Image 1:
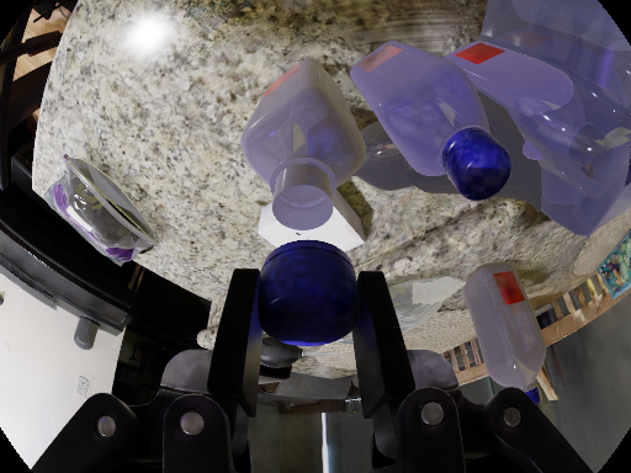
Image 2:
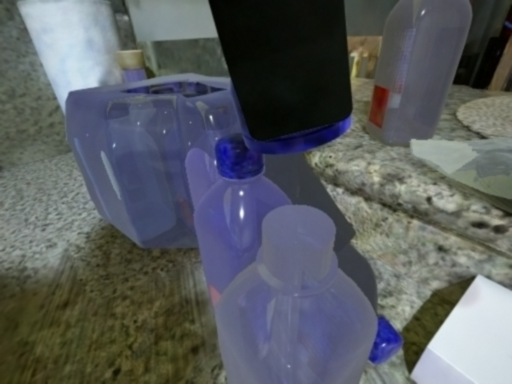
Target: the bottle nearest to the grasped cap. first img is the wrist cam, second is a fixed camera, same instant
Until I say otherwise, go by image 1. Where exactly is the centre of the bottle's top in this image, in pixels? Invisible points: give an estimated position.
(302, 209)
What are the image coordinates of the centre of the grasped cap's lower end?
(307, 276)
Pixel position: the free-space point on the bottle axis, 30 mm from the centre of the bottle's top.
(302, 268)
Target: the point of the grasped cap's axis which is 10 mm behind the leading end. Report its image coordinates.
(307, 300)
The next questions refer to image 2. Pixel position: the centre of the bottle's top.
(298, 225)
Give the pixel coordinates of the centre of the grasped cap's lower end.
(295, 129)
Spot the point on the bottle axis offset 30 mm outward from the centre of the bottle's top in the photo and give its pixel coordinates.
(302, 145)
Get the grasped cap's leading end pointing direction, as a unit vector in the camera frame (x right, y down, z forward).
[0.26, 0.81, 0.52]
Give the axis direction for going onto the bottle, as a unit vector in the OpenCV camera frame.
[0.04, 0.85, 0.53]
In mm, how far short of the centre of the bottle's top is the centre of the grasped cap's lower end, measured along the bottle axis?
35 mm
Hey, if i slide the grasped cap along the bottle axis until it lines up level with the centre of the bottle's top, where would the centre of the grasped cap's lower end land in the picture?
(292, 222)
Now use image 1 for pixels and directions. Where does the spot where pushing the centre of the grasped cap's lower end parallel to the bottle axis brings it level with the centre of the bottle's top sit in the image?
(306, 206)
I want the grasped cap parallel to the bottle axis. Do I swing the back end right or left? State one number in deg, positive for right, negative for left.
+1
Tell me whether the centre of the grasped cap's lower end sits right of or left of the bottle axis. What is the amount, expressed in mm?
2 mm right
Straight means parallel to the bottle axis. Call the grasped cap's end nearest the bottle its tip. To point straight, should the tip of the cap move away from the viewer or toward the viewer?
toward
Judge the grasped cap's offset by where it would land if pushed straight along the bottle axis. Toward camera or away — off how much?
2 mm toward the camera.
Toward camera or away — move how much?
2 mm away from the camera.
